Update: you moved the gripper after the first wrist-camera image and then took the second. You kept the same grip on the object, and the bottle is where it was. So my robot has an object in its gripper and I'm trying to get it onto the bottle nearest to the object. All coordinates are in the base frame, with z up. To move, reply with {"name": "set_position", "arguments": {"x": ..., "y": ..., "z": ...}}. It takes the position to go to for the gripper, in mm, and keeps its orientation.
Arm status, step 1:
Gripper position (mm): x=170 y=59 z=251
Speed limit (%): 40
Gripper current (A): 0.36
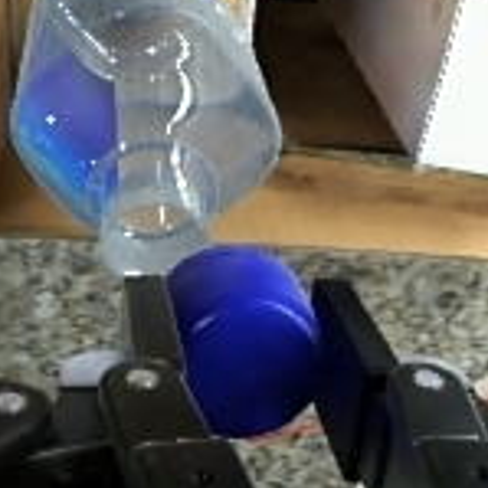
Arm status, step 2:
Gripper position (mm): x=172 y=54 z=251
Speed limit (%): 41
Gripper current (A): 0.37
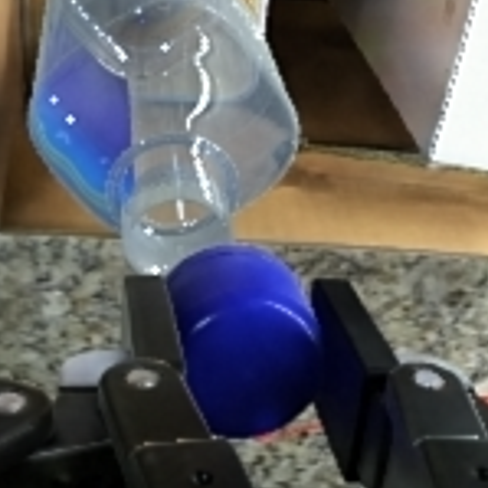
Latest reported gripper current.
0.37 A
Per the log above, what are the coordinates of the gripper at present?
x=172 y=54 z=251
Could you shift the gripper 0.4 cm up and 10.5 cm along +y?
{"name": "set_position", "arguments": {"x": 172, "y": 159, "z": 255}}
